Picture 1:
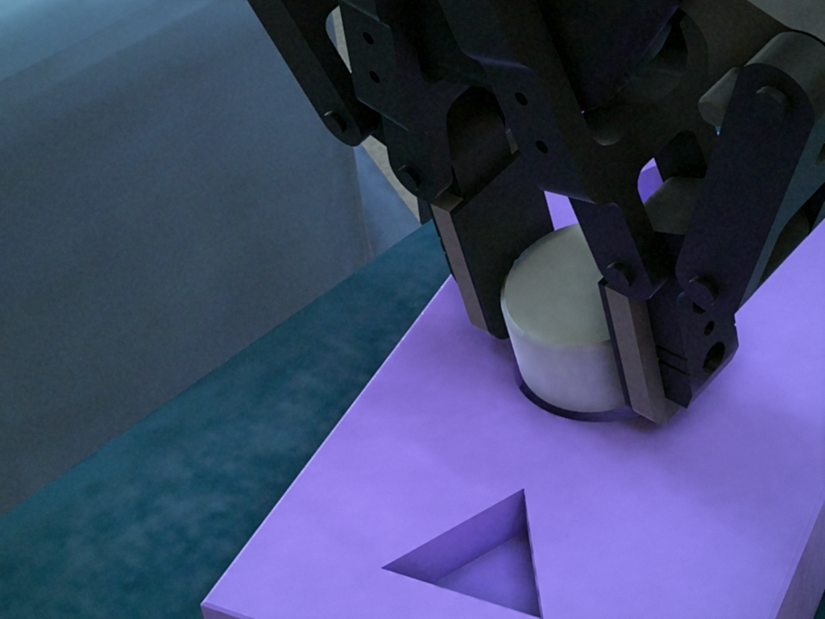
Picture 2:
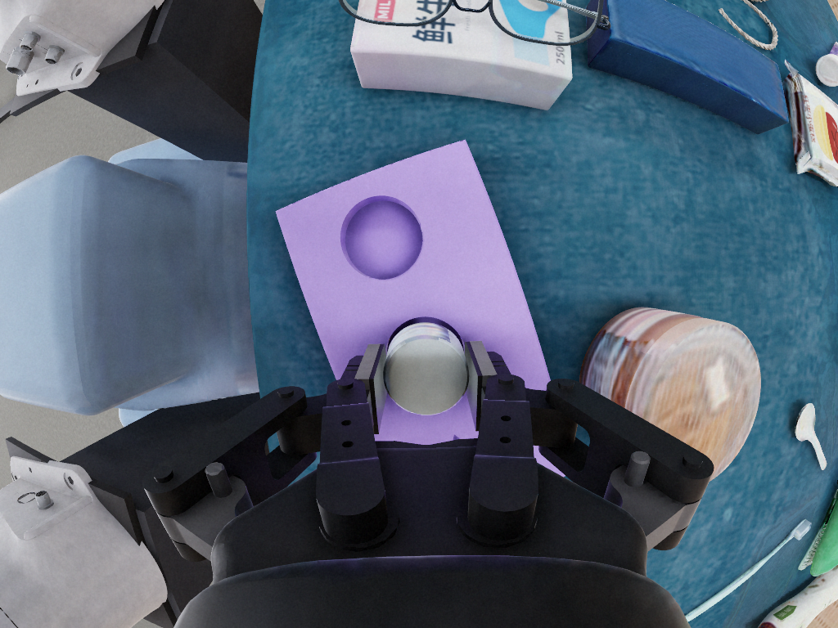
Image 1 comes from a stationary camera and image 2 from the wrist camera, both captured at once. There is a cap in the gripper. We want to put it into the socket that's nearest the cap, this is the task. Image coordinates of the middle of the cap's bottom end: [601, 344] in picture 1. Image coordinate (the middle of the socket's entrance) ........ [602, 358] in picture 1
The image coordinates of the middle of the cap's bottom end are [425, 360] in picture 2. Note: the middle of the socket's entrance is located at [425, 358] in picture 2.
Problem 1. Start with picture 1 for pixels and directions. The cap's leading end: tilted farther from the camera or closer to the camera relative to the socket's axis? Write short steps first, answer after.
If it were straight, the cap would be seen about 50° from end-on
It's seen about 42° from end-on
Its tail end leans 50 - 42 = 8° closer to the camera, so its leading end points farther from the camera
=> Farther

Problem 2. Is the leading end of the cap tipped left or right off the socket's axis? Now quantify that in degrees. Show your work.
Leading end at [601, 344]
10 mm back along its center line: [593, 310]
If it were straight, that would be at [599, 304]
The difference has a component of 6.4 px left
At about 5.19 px/mm, that's 6.4 / 5.19 = 1.2 mm
Its tail end leans asin(1.2 / 10) = 7° that way, so its leading end points right
=> 7° right
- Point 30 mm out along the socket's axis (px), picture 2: [426, 375]
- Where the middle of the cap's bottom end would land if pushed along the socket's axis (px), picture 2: [425, 358]
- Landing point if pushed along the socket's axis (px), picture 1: [602, 358]

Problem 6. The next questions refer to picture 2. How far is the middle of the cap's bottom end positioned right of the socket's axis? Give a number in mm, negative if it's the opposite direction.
-0.1
